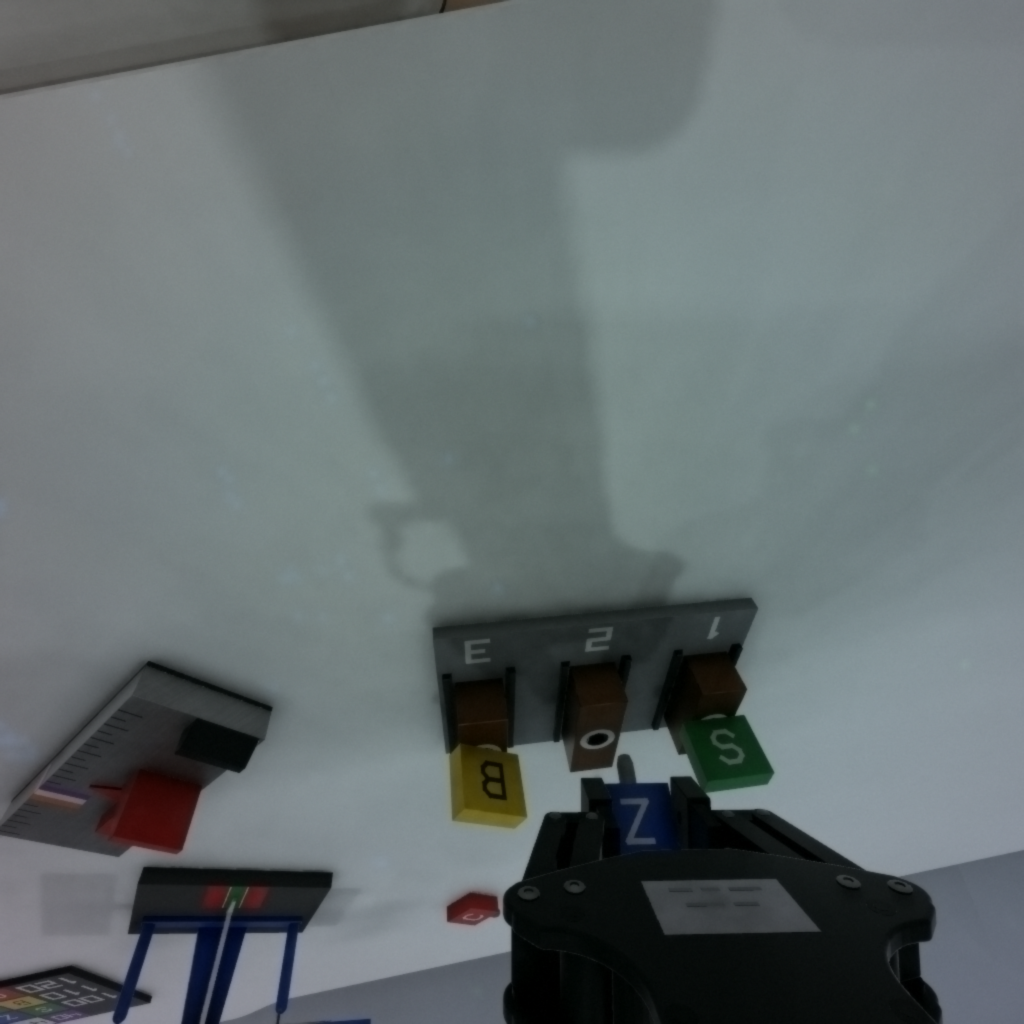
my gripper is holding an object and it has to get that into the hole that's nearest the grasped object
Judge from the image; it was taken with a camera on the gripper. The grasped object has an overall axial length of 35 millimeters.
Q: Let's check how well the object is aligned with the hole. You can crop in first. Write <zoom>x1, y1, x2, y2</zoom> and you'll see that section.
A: <zoom>530, 690, 750, 910</zoom>
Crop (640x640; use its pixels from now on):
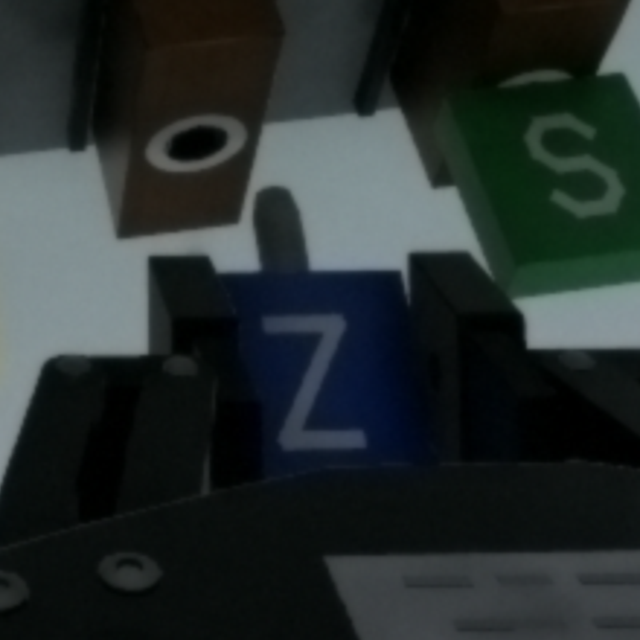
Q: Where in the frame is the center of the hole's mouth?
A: (196, 143)
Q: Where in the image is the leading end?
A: (272, 192)
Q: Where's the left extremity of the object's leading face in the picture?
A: (251, 194)
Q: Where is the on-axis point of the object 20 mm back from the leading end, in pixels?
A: (301, 365)
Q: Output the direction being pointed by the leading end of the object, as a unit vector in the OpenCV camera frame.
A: [-0.02, -0.69, 0.72]
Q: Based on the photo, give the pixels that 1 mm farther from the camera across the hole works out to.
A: 3.8
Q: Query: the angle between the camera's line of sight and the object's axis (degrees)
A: 69
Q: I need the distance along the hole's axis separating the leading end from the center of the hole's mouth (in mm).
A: 12.6
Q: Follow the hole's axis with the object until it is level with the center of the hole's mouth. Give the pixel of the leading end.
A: (244, 101)
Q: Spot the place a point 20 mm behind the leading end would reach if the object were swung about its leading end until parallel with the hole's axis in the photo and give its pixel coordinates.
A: (323, 356)
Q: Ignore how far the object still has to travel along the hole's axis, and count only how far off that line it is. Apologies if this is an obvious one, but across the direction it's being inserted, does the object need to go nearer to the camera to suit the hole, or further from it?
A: further
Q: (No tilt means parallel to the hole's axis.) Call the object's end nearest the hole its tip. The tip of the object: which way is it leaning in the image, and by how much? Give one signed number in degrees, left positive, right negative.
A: -8°
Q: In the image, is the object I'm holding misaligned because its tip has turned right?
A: Yes
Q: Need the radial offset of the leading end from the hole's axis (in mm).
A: 10.7
